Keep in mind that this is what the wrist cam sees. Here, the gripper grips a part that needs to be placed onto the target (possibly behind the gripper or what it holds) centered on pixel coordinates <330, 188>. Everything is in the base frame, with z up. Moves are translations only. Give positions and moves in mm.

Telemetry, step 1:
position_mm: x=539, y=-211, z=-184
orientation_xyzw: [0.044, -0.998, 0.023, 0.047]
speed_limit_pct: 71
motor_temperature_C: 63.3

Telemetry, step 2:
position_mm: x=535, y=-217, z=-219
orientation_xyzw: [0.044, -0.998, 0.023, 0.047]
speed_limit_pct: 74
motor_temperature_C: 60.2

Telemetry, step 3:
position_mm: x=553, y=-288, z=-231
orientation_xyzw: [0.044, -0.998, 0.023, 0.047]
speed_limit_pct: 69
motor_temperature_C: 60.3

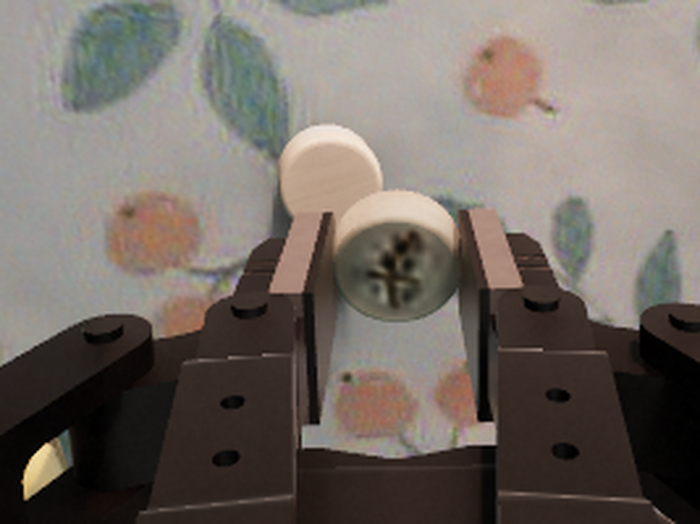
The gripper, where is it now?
x=553, y=-288, z=-231

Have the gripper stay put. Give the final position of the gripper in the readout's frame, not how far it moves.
x=553, y=-288, z=-231

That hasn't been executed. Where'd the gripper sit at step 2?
x=535, y=-217, z=-219
